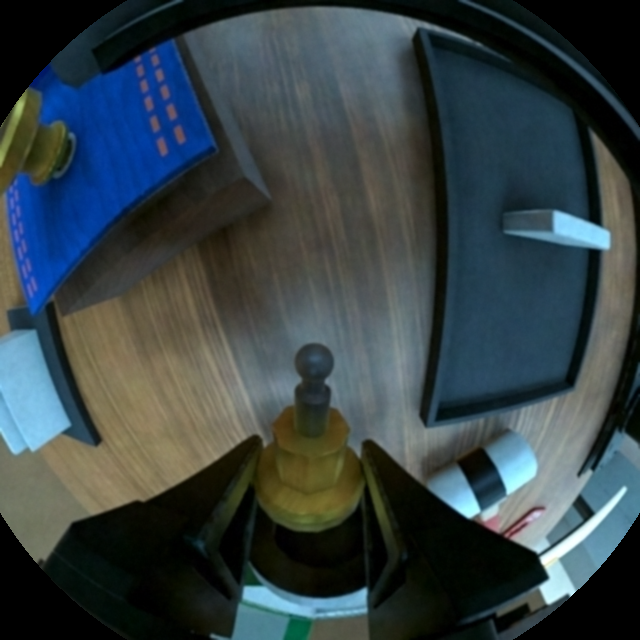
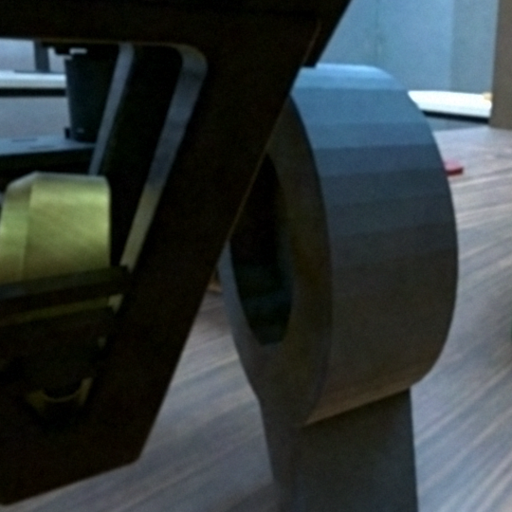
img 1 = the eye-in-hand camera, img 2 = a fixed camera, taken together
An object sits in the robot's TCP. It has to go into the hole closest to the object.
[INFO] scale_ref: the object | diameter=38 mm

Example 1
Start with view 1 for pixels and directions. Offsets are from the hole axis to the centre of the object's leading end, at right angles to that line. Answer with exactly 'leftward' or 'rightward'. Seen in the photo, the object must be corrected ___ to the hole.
rightward
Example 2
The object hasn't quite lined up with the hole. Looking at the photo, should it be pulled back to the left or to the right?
It should be pulled back to the right.
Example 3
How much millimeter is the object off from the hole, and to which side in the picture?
6 mm to the left
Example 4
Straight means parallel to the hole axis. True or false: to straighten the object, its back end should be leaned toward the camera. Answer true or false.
false
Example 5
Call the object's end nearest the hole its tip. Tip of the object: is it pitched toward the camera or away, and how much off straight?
Away, 9°
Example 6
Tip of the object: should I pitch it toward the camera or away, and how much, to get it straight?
Toward, 9°
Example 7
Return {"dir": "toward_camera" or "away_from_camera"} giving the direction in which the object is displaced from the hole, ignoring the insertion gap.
{"dir": "away_from_camera"}
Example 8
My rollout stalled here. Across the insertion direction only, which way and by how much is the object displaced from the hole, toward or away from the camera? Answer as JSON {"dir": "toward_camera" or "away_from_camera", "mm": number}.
{"dir": "away_from_camera", "mm": 4}
